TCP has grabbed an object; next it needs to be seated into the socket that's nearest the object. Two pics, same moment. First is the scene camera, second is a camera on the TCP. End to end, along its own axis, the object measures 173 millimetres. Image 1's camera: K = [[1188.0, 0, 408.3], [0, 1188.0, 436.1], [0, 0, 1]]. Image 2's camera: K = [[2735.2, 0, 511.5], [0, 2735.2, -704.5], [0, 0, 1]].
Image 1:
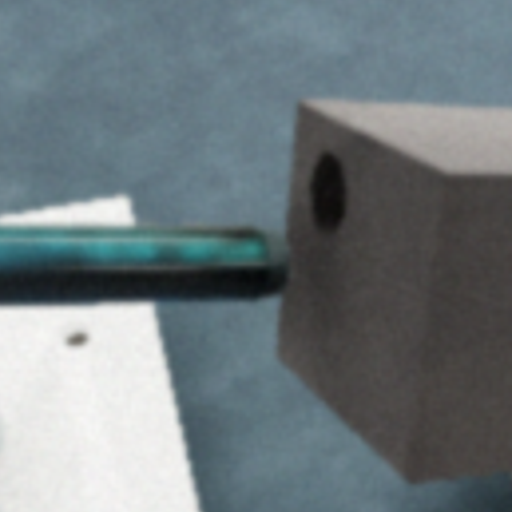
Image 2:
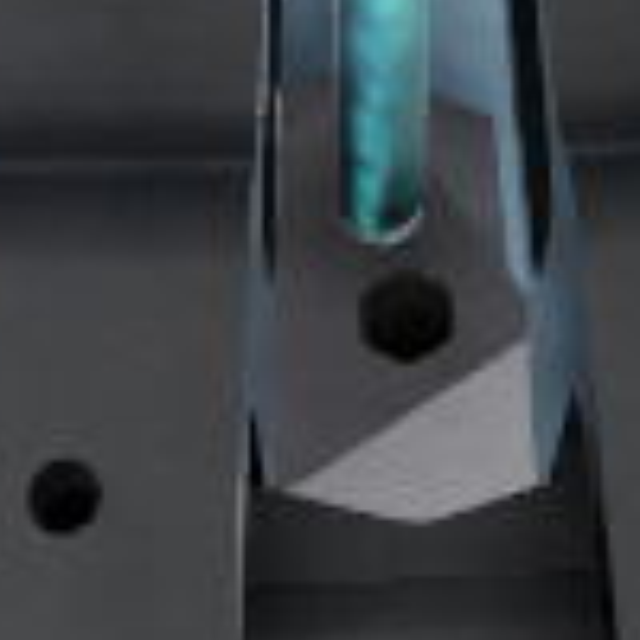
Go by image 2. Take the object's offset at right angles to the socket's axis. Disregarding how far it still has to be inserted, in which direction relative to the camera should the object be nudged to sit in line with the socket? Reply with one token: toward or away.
toward

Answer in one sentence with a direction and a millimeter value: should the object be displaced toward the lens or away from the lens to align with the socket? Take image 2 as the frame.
It should be displaced 7.4 mm toward the lens.

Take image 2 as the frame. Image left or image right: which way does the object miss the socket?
Image left

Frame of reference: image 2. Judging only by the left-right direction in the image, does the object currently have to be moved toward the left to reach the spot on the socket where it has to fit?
No

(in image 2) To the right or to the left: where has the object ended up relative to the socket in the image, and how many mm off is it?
To the left, 2.1 mm
